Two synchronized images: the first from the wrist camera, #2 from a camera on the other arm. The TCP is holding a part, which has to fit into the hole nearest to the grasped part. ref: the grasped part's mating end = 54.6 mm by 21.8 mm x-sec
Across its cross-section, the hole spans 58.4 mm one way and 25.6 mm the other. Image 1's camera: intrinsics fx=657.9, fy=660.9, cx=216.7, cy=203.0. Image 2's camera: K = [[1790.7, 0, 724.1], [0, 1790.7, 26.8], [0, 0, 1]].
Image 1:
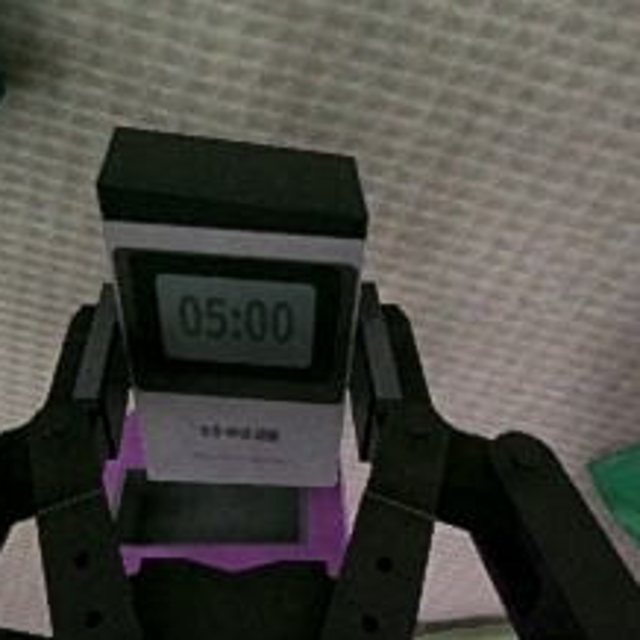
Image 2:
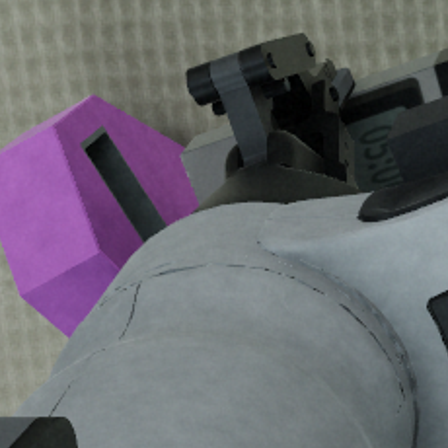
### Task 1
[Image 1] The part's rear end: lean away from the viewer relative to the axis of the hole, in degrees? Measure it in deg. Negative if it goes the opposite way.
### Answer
-5.5

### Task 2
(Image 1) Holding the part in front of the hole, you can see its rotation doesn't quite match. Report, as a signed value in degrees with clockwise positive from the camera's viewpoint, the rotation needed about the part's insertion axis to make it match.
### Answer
+2.4 degrees

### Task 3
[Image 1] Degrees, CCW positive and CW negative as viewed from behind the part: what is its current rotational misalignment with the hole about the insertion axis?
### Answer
2.4°

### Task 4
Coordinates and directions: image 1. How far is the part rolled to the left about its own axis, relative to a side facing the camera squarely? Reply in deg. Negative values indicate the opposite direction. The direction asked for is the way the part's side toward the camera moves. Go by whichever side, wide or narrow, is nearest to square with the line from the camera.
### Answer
-1.3

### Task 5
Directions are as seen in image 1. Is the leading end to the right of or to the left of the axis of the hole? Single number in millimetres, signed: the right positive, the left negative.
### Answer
15.1

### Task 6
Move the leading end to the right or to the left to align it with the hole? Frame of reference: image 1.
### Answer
Left
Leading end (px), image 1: (241, 450)
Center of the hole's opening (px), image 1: (206, 503)
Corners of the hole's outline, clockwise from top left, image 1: (126, 470), (298, 462), (299, 541), (110, 545)
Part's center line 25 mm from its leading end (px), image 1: (243, 398)
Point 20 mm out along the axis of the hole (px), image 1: (192, 465)
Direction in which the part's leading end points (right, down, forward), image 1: [0.00, 0.80, 0.60]
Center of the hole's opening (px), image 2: (139, 209)
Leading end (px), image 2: (213, 213)
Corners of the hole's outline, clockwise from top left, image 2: (84, 149), (105, 131), (192, 266), (175, 289)
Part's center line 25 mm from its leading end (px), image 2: (279, 193)
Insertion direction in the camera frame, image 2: [-0.88, 0.48, 0.04]
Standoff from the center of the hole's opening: 20.1 mm
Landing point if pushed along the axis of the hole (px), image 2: (164, 240)
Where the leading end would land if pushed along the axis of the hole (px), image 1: (252, 489)
